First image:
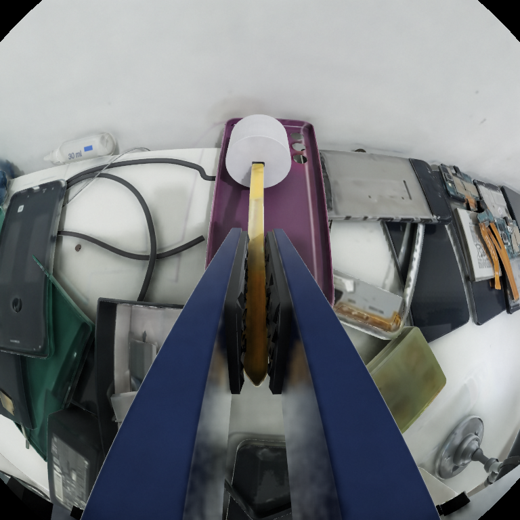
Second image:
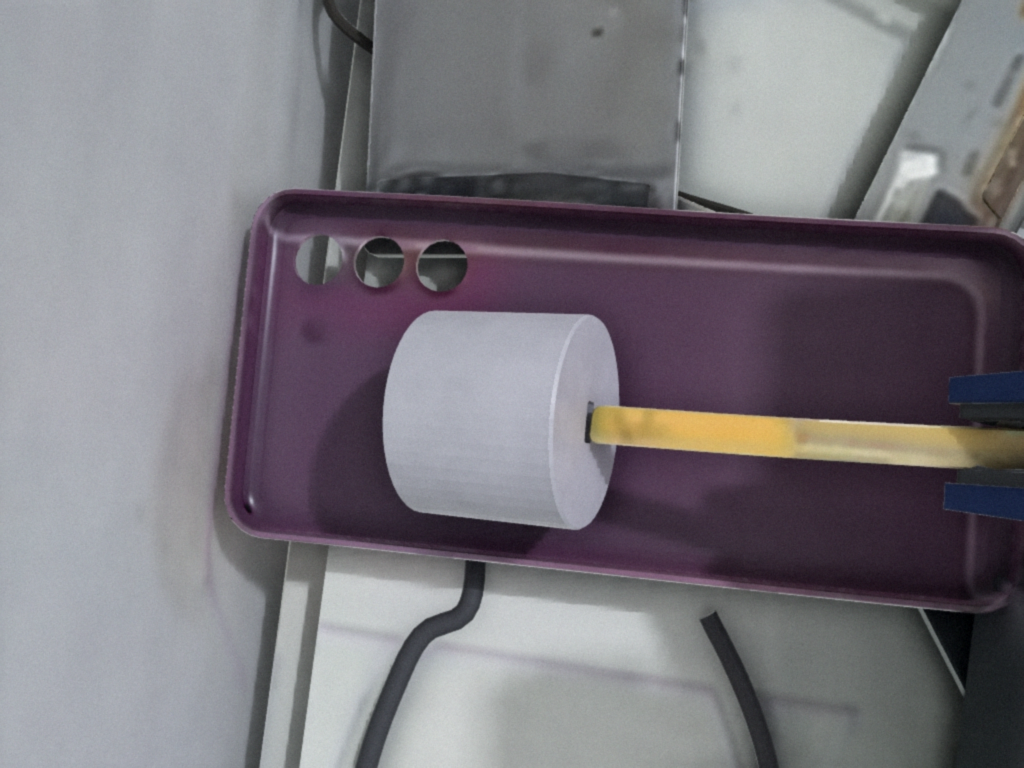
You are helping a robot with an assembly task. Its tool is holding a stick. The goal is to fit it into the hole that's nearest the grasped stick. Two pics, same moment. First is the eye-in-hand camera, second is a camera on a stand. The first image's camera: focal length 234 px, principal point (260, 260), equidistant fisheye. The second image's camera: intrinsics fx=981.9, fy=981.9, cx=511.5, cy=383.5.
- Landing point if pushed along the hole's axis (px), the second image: (589, 424)
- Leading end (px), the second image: (592, 424)
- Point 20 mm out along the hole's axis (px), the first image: (257, 186)
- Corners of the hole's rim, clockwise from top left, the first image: (251, 161), (264, 161), (264, 167), (251, 166)

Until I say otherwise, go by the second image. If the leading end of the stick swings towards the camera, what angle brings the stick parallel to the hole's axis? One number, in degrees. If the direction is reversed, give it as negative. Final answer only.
+7

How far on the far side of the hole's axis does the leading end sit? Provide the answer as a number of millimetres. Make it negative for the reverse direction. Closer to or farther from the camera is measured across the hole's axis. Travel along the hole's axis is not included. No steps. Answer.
0
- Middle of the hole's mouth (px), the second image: (589, 422)
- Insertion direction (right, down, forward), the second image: [-0.92, -0.05, 0.38]

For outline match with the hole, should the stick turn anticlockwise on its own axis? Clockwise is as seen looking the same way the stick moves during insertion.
No

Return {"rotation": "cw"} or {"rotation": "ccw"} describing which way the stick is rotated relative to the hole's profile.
{"rotation": "ccw"}

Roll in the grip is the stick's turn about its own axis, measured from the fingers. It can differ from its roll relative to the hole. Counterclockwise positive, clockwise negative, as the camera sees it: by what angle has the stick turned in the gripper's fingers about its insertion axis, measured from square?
5°

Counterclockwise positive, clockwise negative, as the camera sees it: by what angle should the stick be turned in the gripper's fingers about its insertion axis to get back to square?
-5°

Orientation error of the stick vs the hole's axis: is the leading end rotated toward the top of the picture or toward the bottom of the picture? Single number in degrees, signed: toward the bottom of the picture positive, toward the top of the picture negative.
0
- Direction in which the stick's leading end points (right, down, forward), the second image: [-0.87, -0.04, 0.48]

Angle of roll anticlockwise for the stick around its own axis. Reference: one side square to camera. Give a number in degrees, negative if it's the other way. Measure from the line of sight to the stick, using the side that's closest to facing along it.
+3
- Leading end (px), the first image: (257, 165)

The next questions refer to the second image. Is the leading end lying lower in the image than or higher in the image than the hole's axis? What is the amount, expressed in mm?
0 mm

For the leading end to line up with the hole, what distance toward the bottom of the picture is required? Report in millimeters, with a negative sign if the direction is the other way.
0
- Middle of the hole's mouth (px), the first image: (258, 164)
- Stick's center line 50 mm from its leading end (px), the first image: (256, 224)
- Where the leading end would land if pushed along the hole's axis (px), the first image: (257, 164)
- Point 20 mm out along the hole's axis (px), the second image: (703, 430)
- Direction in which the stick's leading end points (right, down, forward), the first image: [0.00, -0.78, 0.63]
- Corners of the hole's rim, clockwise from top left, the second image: (587, 400), (594, 402), (590, 443), (584, 442)
